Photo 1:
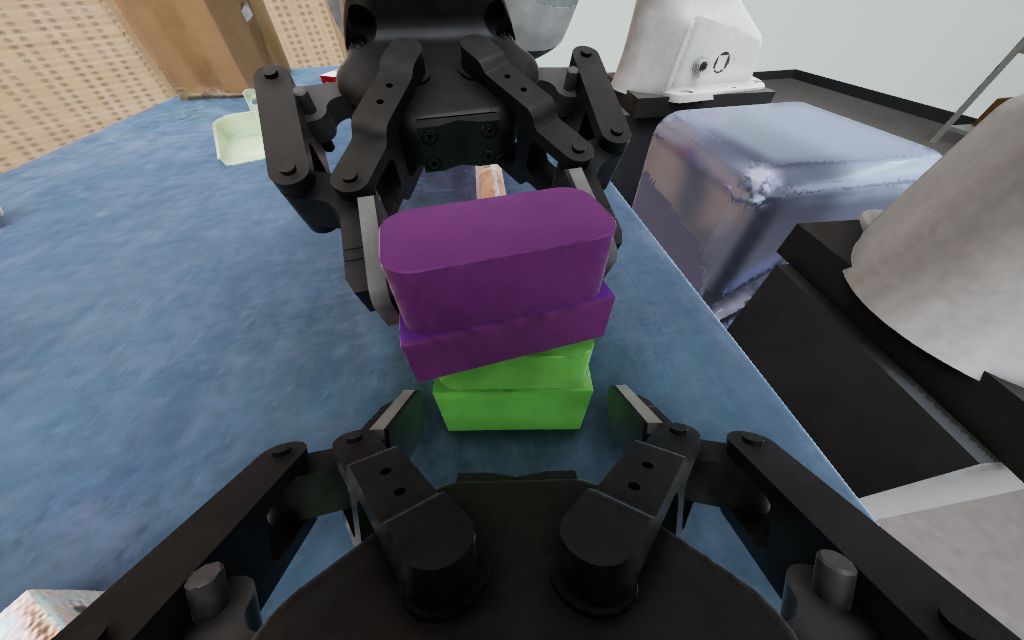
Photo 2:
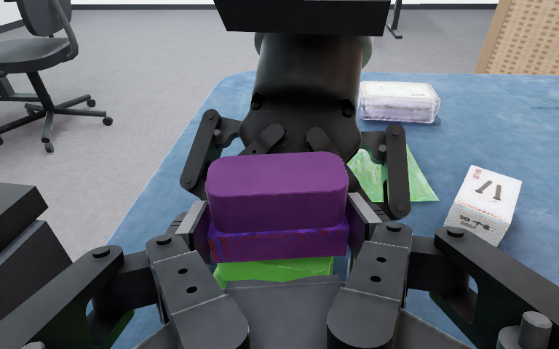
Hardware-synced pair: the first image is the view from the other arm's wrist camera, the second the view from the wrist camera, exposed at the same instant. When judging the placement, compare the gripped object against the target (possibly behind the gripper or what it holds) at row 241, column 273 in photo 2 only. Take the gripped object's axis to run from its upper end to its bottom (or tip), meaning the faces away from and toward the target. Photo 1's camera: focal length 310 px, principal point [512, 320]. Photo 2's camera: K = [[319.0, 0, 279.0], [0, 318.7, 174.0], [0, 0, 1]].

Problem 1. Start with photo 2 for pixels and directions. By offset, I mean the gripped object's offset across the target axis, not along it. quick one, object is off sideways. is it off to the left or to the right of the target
to the right
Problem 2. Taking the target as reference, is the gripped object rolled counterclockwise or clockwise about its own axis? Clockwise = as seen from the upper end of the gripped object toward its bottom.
counterclockwise
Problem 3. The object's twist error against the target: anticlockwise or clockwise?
The twist error is anticlockwise.
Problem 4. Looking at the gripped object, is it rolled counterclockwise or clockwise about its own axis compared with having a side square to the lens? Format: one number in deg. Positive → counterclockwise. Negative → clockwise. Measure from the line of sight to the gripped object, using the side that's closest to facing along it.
1.0
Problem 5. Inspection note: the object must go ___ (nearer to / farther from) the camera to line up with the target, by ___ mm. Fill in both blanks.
Nearer to, 1.6 mm
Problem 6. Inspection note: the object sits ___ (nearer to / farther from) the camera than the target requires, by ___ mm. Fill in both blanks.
Farther from, 1.6 mm
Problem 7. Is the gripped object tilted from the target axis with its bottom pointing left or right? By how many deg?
right, 0.6 deg
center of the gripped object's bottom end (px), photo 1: [504, 325]
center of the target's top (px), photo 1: [509, 325]
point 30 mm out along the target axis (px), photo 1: [507, 261]
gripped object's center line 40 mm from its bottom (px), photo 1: [498, 225]
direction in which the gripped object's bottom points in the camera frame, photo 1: [0.02, 0.68, 0.73]
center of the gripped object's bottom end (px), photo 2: [278, 235]
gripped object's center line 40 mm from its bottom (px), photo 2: [276, 174]
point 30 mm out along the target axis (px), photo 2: [272, 197]
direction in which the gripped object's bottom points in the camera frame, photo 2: [0.02, 0.79, 0.62]
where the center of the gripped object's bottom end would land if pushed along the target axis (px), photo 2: [278, 238]
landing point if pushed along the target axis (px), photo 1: [504, 330]
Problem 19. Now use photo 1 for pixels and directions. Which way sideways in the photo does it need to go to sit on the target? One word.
right
